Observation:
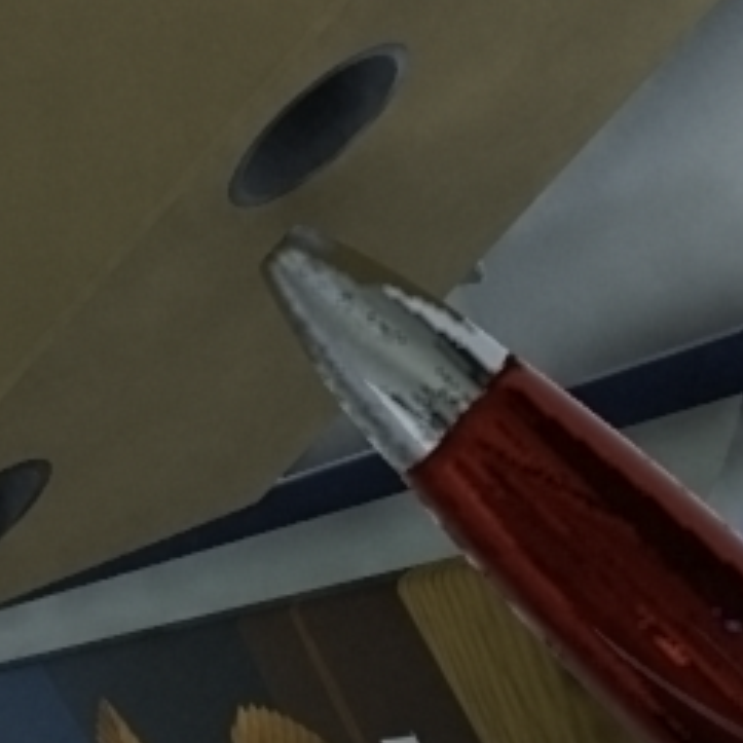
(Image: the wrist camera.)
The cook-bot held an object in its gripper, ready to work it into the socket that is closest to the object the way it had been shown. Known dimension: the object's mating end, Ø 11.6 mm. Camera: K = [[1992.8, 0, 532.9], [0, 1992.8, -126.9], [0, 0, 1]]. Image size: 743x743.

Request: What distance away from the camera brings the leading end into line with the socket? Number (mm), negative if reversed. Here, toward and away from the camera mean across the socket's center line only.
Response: -0.7
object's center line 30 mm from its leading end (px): (632, 580)
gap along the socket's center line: 3.7 mm
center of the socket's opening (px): (321, 126)
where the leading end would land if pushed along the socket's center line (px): (240, 201)
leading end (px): (277, 244)
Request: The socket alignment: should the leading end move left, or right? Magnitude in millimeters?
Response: right, 6.8 mm
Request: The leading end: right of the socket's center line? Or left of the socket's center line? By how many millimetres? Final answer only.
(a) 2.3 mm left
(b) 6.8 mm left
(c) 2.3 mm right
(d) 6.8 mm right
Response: b
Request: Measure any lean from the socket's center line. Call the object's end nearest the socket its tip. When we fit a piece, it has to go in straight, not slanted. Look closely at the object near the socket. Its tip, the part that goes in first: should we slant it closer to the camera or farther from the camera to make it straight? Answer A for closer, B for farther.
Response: B
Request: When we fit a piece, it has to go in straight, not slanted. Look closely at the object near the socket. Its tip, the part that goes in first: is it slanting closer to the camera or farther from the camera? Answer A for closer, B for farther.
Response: A
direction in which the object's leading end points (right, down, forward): [-0.73, -0.68, 0.05]
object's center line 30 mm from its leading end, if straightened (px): (603, 628)
